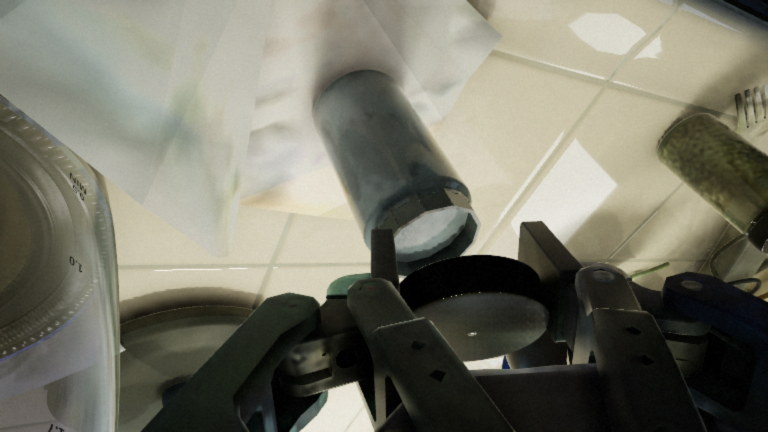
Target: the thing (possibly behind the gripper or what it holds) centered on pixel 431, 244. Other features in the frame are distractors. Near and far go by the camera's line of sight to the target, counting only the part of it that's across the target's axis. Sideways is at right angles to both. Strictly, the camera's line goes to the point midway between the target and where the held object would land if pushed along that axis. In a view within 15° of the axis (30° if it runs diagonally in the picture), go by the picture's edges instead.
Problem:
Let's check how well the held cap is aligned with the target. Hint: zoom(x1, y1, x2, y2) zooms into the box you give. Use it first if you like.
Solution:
zoom(290, 60, 600, 370)
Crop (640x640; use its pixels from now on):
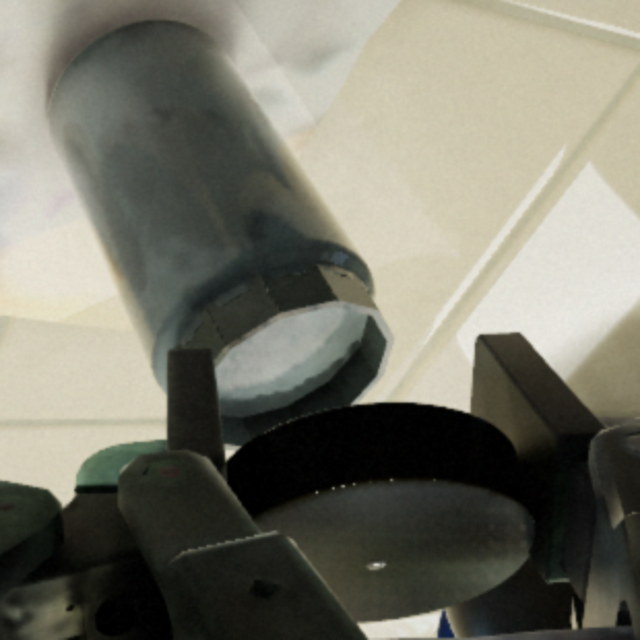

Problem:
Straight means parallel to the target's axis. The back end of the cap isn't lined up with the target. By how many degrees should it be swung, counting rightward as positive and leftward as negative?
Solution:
+18°

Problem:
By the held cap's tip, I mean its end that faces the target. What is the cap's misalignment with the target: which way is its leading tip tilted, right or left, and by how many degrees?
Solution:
Right, 18 degrees

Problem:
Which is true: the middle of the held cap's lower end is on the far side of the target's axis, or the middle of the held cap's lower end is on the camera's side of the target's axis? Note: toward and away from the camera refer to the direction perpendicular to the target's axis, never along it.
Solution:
camera's side

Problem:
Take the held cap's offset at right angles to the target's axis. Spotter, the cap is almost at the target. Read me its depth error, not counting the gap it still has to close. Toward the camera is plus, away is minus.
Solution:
+11 mm

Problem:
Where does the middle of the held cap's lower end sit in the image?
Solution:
(362, 485)

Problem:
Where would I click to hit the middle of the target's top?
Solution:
(293, 381)

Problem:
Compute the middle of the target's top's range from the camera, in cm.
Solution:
18.0 cm

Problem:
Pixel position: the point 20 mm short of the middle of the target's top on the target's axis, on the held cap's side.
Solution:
(344, 474)

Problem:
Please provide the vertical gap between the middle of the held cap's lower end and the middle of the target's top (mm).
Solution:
28

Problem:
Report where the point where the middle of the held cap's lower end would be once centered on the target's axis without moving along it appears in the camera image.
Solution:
(367, 518)

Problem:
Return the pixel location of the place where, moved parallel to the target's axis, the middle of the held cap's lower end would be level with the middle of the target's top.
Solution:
(284, 344)

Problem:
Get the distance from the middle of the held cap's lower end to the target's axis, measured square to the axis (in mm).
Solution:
11
